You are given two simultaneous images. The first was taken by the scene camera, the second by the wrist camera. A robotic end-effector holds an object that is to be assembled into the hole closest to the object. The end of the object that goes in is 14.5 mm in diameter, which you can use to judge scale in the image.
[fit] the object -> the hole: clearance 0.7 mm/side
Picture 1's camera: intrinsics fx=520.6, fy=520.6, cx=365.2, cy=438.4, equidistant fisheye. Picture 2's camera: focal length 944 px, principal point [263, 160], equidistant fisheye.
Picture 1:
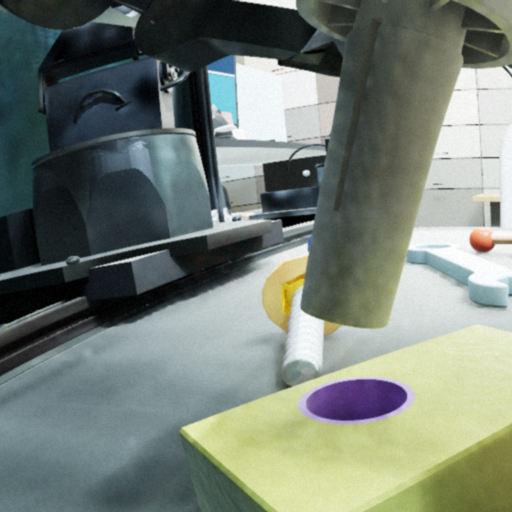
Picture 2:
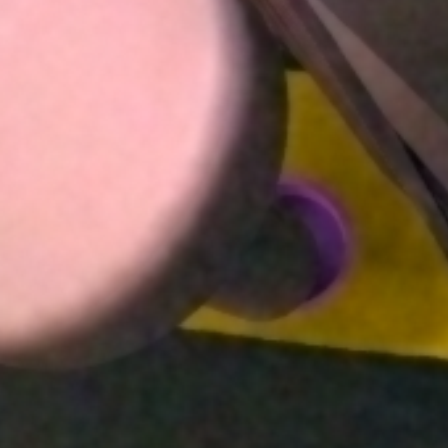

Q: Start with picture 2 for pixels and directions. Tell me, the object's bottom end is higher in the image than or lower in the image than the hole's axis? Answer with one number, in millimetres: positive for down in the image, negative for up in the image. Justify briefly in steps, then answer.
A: Lower end at [263, 264], hole at [284, 244]
Gap along the axis ≈ 12.3 mm
Pushed straight in, it lands at [270, 267]
Its miss has a component of 23.5 px down in the image
Scale that way ≈ 7.73 px/mm
Offset = 23.5 / 7.73 = 3.0 mm
=> 3.0
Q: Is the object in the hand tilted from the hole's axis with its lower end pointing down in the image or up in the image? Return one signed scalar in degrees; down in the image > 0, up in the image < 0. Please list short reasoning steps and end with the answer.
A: Lower end at [263, 264]
50 mm back along its center line: [38, 118]
If it were straight, that would be at [202, 237]
The difference has a component of 125.0 px up in the image
At about 15.0 px/mm, that's 125.0 / 15.0 = 8.3 mm
Its top leans asin(8.3 / 50) = 10° that way, so its lower end points down in the image
=> 10
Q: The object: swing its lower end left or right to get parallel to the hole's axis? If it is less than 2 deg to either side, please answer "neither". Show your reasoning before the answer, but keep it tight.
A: Lower end at [263, 264]
50 mm back along its center line: [38, 118]
If it were straight, that would be at [202, 237]
The difference has a component of 174.7 px left
At about 14.65 px/mm, that's 174.7 / 14.65 = 11.9 mm
Its top leans asin(11.9 / 50) = 14° that way, so its lower end points right
=> left
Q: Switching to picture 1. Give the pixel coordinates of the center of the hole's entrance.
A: [356, 398]
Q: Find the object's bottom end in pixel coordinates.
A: [343, 316]
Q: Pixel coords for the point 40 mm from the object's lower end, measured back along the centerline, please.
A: [401, 63]
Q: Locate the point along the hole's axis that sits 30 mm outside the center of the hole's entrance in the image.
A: [338, 200]
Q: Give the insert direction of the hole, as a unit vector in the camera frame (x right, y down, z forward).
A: [0.08, 0.88, 0.47]
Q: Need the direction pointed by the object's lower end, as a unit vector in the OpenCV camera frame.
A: [-0.21, 0.89, 0.41]
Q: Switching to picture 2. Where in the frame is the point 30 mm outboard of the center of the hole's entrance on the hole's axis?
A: [267, 227]
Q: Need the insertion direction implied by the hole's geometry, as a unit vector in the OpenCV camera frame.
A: [0.08, 0.14, 0.99]
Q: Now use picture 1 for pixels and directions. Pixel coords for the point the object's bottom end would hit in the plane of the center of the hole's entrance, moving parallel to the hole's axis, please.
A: [350, 390]
